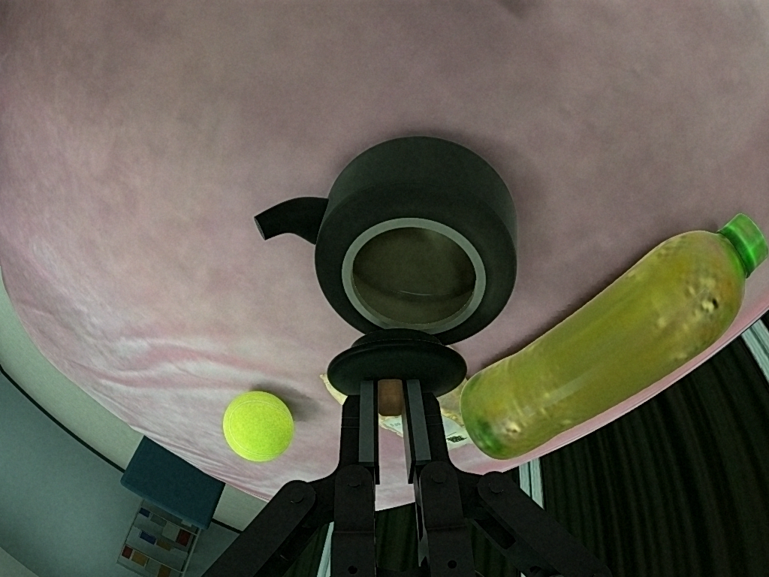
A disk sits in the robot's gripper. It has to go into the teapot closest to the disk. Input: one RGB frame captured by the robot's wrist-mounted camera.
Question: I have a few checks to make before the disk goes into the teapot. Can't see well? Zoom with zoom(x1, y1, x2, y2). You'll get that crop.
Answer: zoom(300, 160, 580, 440)
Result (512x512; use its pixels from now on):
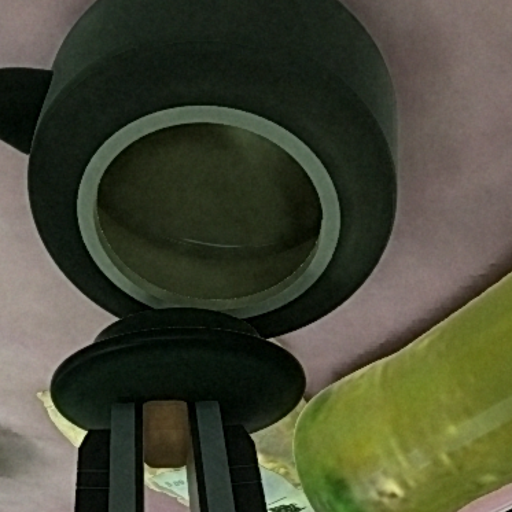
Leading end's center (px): (176, 353)
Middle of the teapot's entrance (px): (207, 226)
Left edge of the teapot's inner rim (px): (92, 209)
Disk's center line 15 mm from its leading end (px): (178, 409)
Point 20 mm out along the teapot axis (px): (198, 287)
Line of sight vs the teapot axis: 37°
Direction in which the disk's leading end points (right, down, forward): [-0.01, -0.77, 0.64]
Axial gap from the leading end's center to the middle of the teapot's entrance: 7.4 mm
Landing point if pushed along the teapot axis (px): (180, 331)
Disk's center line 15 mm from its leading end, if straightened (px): (168, 401)
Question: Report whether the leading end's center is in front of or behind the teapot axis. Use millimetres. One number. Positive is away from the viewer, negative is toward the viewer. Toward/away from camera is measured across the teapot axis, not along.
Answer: 34.1
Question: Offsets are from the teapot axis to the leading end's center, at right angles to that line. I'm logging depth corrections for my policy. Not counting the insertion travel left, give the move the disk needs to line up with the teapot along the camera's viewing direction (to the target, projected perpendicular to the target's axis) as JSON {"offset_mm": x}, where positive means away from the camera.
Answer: {"offset_mm": -34.1}
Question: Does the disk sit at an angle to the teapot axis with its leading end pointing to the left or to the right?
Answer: Left
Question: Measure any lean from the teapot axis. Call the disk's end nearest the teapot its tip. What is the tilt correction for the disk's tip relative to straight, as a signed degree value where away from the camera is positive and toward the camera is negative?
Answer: +12°
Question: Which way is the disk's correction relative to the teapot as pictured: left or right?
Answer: Right
